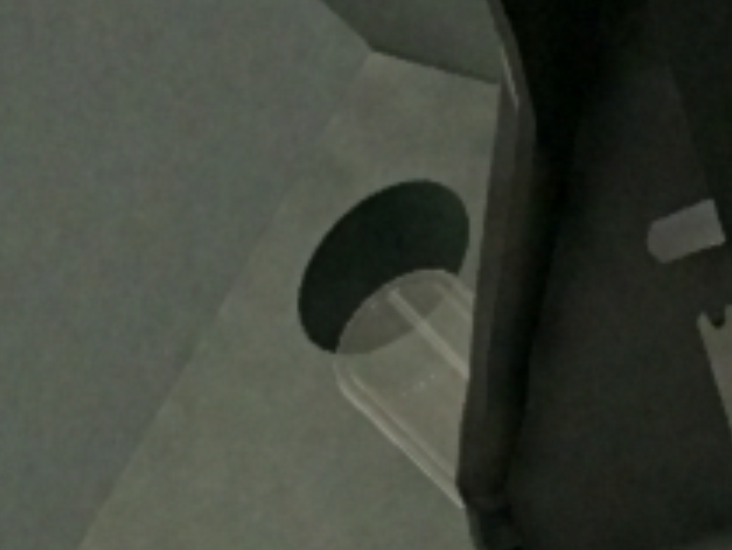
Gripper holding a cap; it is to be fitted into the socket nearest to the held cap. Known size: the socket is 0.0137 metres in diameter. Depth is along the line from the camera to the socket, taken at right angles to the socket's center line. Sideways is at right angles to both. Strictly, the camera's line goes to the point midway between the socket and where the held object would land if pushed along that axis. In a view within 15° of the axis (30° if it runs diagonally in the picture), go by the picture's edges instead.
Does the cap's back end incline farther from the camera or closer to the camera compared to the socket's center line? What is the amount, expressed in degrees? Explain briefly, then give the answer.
Leading end at (400,334)
10 mm back along its center line: (486,421)
If it were straight, that would be at (487,418)
The difference has a component of 1.4 px farther from the camera
At about 9.64 px/mm, that's 1.4 / 9.64 = 0.1 mm
Its back end leans asin(0.1 / 10) = 1° that way, so its leading end points closer to the camera
Answer: 1° farther
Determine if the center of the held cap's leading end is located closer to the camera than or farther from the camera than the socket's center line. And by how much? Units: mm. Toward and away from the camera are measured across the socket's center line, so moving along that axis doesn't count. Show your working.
Leading end at (400,334), socket at (383,268)
Gap along the axis ≈ 9.1 mm
Pushed straight in, it lands at (323,260)
Its miss has a component of 48.8 px closer to the camera
Scale that way ≈ 9.66 px/mm
Offset = 48.8 / 9.66 = 5.1 mm
Answer: 5.1 mm closer
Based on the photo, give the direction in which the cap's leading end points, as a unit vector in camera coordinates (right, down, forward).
[-0.52, -0.55, 0.65]
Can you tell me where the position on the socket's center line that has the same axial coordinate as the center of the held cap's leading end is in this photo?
(461,341)
